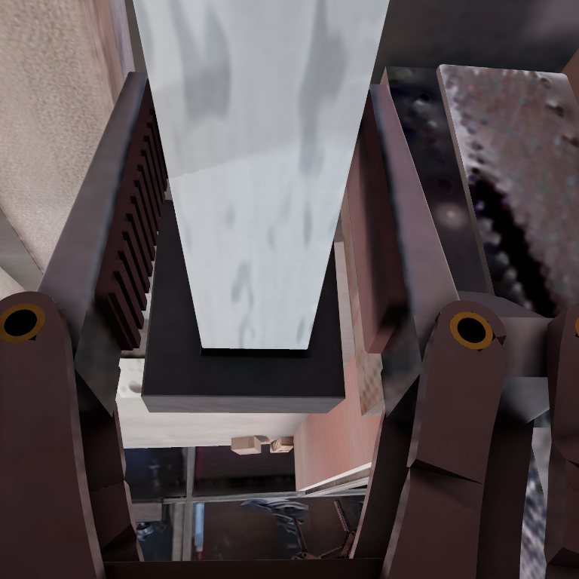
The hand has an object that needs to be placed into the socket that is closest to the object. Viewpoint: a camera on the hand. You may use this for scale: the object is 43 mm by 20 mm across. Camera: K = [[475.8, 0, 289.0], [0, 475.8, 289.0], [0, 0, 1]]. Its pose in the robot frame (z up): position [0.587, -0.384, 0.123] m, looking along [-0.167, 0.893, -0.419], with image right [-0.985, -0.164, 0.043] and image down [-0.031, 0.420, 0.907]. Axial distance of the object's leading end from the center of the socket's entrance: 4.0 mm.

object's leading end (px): [255, 327]
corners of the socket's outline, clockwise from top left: [202, 303], [308, 307], [310, 358], [199, 355]
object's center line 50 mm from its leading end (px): [257, 257]
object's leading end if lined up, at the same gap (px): [257, 327]
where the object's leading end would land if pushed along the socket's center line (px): [254, 330]

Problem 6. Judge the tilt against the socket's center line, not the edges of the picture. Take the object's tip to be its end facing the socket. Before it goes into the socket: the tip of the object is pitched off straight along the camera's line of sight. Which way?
Toward the lens

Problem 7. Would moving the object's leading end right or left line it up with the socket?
right

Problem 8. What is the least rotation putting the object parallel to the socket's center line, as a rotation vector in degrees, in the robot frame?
[-7, 0, -5]

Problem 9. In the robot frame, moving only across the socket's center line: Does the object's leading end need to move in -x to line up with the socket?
yes

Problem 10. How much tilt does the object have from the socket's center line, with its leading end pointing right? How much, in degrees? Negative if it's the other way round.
7

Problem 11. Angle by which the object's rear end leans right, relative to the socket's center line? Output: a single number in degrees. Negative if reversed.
-7

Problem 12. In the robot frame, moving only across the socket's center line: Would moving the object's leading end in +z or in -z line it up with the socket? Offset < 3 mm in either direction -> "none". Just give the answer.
none

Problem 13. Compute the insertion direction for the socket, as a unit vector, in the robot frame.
[0.00, 1.00, 0.00]
